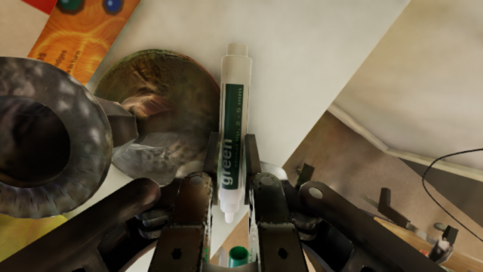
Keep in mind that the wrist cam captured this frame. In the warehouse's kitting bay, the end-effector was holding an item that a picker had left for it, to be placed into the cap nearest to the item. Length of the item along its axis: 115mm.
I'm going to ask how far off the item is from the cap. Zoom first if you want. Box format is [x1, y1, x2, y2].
[150, 132, 290, 272]
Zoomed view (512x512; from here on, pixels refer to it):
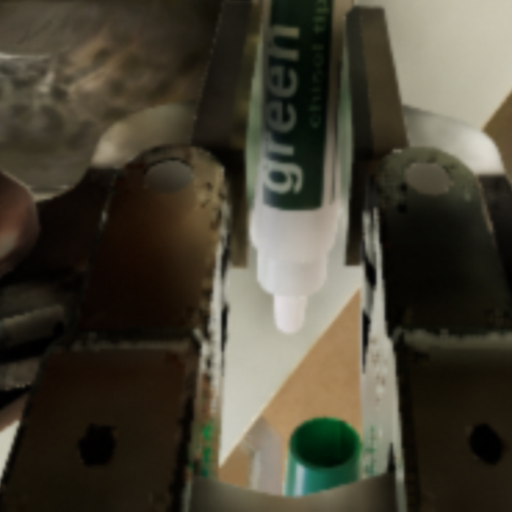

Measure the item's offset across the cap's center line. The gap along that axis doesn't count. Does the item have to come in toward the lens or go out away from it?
out

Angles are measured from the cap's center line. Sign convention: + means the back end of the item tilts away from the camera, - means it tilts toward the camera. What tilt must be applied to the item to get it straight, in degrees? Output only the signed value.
+5.8
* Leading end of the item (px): x=288, y=332
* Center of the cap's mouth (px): x=325, y=442
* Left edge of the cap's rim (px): x=293, y=441
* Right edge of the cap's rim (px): x=357, y=443
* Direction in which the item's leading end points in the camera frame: [-0.06, 0.97, 0.24]
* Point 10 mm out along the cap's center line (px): x=327, y=398
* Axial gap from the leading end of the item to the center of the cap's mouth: 28.0 mm
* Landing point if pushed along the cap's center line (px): x=284, y=463
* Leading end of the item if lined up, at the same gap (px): x=331, y=316
